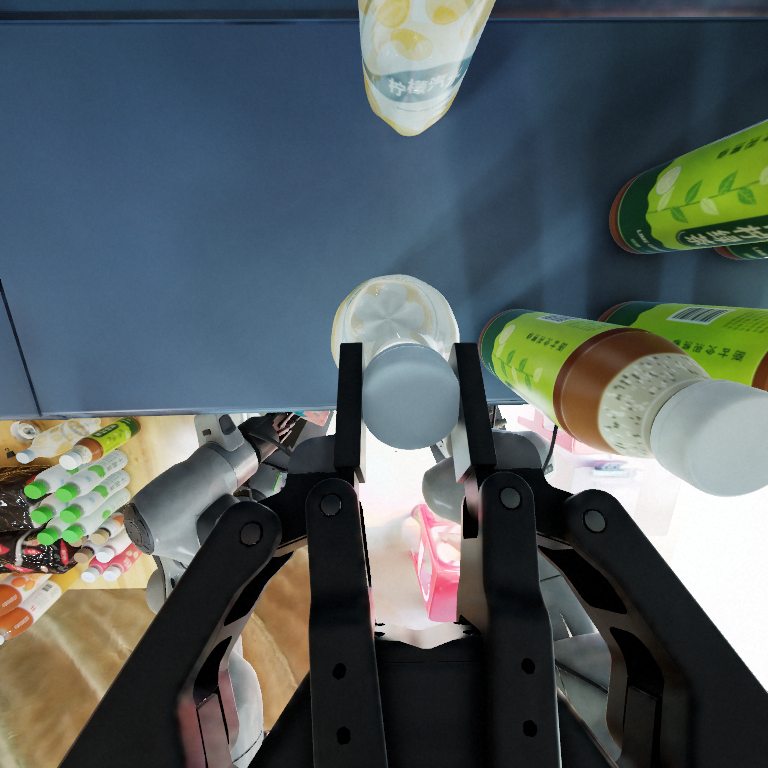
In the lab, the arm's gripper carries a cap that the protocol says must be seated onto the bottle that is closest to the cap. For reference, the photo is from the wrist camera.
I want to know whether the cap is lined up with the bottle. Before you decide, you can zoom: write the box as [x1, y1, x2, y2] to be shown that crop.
[290, 320, 470, 500]
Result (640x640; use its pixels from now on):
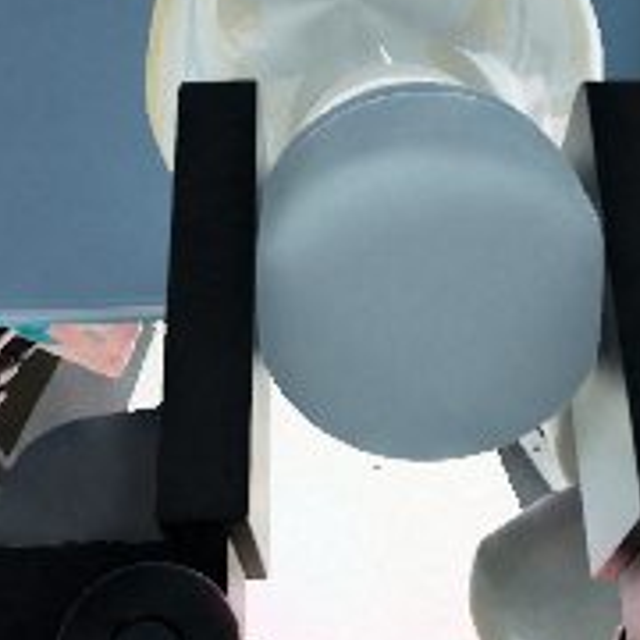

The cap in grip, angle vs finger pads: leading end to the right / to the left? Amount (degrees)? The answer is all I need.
left, 1°

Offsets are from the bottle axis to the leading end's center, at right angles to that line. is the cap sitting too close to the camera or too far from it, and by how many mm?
too far from the camera, 2.9 mm

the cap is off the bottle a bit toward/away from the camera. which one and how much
away, 2.9 mm

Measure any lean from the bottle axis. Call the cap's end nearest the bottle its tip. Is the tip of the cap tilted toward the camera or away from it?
toward
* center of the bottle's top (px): (405, 197)
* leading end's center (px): (417, 240)
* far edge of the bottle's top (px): (434, 317)
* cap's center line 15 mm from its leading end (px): (434, 313)
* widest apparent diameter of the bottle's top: 265 px
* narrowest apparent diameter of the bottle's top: 252 px
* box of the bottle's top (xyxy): [273, 65, 537, 318]
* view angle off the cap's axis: 23°
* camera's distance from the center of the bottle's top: 11.5 cm
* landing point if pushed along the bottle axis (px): (414, 226)
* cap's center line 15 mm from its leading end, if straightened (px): (431, 297)
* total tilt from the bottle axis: 5°
